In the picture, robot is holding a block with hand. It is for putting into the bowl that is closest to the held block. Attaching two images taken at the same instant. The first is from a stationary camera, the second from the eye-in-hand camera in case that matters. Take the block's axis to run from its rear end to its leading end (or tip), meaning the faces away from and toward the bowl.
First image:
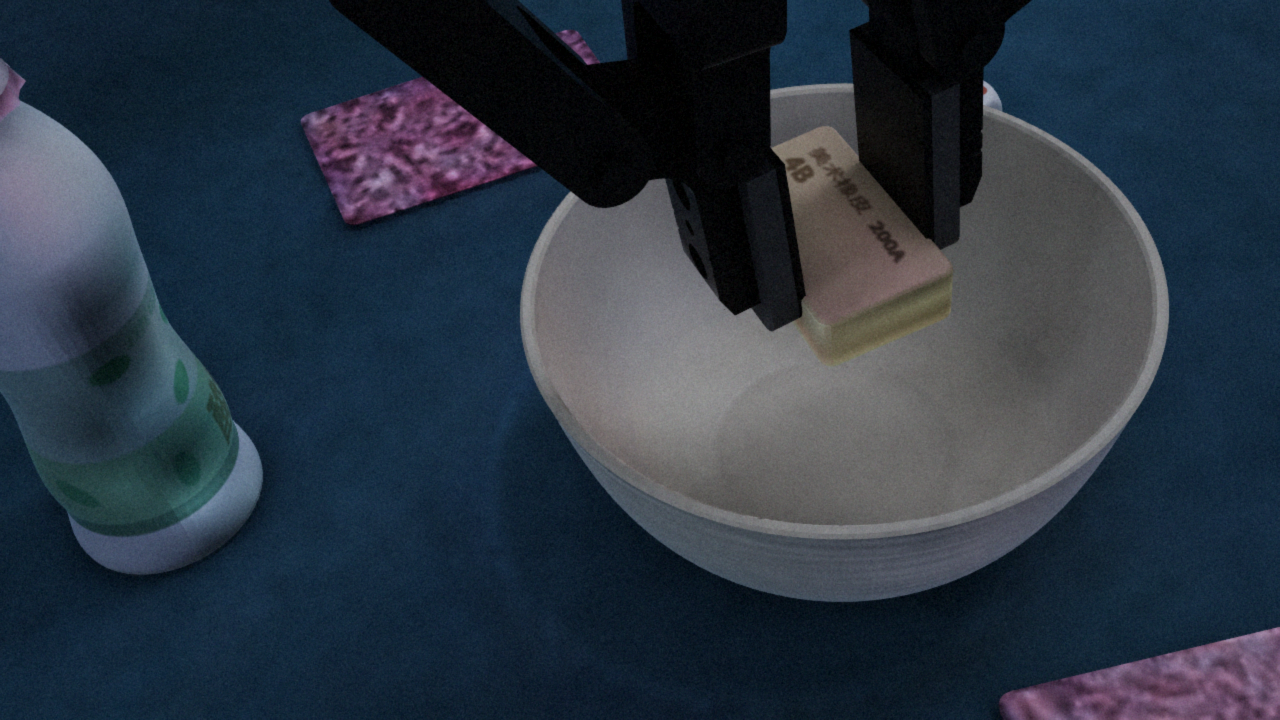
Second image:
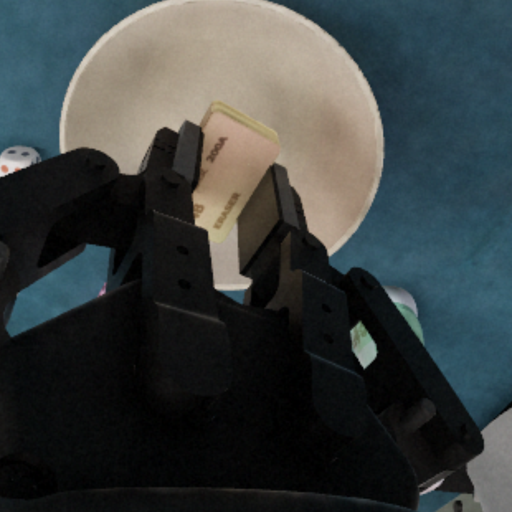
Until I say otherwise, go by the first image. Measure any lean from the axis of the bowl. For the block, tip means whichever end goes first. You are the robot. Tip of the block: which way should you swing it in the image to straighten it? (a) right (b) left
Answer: b
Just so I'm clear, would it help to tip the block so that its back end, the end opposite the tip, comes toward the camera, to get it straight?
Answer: No
